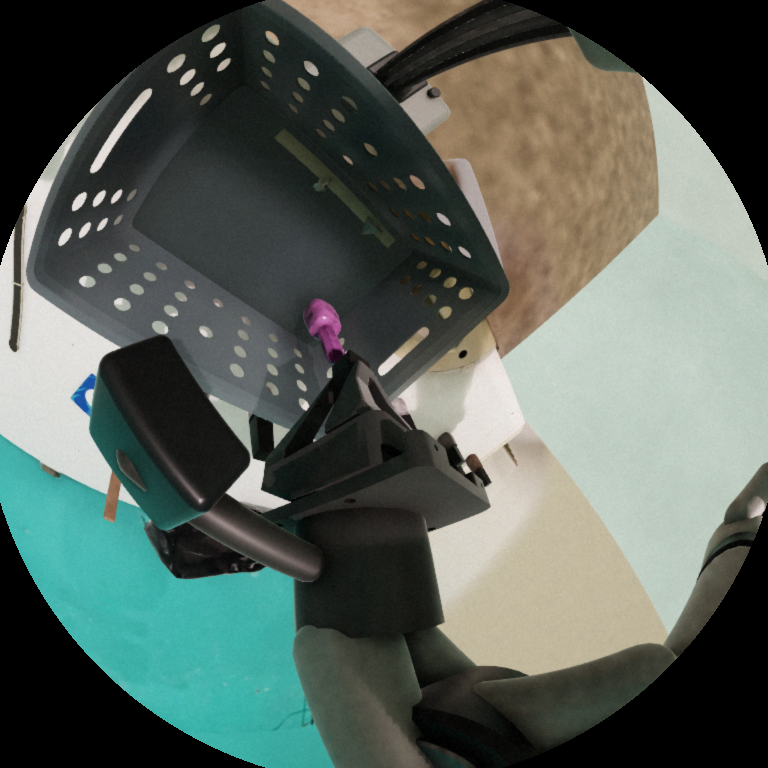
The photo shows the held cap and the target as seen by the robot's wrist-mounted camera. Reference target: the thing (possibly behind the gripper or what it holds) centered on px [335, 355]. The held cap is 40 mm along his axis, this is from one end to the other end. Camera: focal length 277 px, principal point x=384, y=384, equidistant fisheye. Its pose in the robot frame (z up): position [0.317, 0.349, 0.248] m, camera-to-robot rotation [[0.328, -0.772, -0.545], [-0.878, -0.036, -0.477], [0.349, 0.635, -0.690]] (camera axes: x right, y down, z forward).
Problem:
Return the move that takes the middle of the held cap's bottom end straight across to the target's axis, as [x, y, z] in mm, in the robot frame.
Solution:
[-5.9, 5.3, 0.0]
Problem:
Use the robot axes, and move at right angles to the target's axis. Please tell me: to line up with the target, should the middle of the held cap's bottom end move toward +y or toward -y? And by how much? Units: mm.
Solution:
+y, 5.3 mm
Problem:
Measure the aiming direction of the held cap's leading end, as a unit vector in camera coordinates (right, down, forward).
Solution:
[-0.11, -0.66, 0.75]
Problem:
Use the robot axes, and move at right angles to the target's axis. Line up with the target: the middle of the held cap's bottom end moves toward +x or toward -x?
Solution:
-x
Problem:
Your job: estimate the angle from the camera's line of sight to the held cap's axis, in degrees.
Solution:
37 degrees
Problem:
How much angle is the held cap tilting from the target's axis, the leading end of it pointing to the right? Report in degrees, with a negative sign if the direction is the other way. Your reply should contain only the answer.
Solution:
13
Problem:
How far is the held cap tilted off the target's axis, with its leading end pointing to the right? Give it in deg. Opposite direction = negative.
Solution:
13
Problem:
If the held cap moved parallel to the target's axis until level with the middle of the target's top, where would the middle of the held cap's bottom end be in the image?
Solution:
x=343, y=349
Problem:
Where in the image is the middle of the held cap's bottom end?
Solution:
x=350, y=365
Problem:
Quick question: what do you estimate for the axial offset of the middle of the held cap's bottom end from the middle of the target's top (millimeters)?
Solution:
20.2 mm
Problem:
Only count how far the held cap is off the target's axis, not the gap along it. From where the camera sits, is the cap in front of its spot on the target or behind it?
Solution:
in front
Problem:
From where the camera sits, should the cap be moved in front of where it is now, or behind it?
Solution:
behind
